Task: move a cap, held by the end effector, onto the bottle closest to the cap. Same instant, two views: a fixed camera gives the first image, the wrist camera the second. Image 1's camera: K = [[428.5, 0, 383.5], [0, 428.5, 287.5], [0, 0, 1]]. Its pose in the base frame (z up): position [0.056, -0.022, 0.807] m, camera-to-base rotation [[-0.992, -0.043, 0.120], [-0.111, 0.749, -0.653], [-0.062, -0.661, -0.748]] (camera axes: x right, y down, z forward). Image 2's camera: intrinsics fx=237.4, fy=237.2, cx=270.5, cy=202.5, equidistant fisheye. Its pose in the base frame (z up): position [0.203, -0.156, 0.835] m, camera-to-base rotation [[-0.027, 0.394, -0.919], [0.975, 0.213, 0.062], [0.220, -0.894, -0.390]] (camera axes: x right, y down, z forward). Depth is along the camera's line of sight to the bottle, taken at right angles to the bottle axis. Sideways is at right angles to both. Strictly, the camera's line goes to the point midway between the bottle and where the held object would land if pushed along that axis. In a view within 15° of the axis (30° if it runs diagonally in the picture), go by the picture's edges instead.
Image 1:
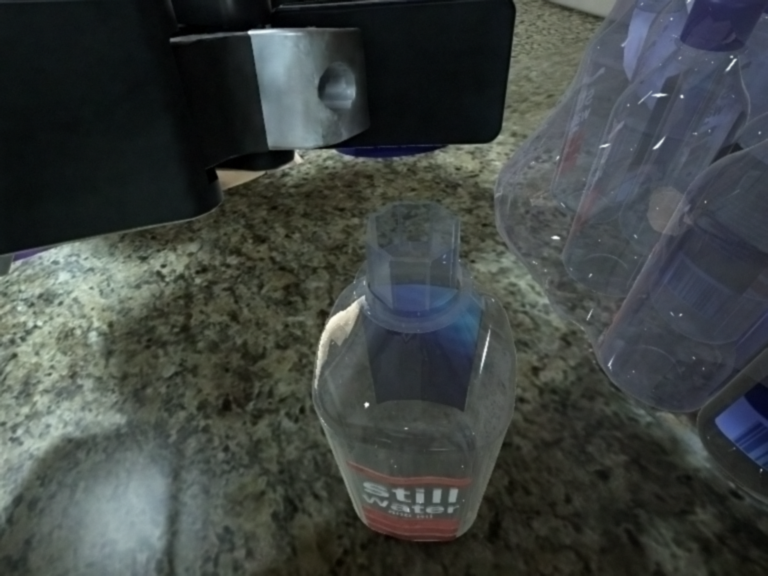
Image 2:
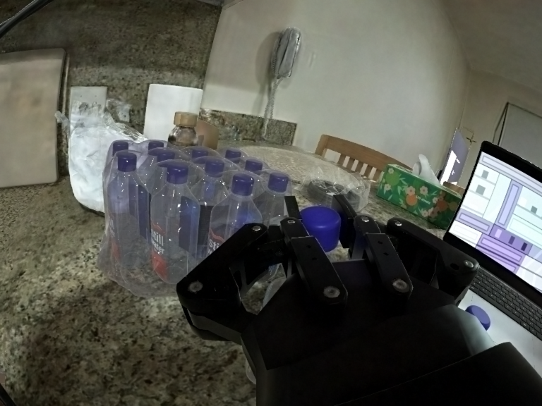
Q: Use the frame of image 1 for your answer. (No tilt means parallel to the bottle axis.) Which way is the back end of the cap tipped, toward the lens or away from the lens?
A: Away from the lens
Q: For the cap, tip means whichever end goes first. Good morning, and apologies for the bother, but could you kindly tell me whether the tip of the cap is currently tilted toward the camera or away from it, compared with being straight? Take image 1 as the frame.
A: Toward
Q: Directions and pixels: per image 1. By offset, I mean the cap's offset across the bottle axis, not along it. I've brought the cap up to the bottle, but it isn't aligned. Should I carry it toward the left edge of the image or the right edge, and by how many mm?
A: The right edge, 3.5 mm
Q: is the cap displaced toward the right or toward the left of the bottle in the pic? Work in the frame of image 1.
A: toward the left
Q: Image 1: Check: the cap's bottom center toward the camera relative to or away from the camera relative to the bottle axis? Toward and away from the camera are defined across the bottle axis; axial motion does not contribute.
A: away
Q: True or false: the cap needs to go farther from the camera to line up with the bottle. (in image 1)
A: False
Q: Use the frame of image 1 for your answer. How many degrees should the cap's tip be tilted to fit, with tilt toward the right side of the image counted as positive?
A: -2°
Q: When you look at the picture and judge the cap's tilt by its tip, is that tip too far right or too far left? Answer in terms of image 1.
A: The tip is too far right.
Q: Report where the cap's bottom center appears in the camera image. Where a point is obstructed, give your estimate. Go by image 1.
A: [395, 138]
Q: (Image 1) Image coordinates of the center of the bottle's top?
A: [413, 228]
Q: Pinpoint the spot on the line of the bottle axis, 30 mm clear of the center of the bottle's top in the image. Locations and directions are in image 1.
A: [411, 105]
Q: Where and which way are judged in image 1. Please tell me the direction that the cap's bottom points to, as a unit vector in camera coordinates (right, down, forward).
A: [0.08, 0.83, 0.55]
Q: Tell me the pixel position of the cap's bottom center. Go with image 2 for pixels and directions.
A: [317, 240]
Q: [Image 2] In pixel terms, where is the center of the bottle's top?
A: [321, 259]
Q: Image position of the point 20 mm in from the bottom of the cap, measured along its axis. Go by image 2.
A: [319, 215]
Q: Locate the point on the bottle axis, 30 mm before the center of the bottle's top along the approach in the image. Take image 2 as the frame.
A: [335, 224]
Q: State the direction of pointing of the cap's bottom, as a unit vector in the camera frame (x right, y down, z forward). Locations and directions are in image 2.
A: [0.04, 0.90, 0.44]
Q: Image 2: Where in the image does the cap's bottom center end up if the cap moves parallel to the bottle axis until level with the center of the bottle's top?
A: [309, 260]
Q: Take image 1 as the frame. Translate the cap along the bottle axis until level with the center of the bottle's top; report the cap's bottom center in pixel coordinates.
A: [398, 202]
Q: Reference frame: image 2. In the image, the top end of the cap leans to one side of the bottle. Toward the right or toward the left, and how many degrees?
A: Toward the left, 13°
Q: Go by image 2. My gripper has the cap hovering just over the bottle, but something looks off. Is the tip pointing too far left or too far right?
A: Too far right.
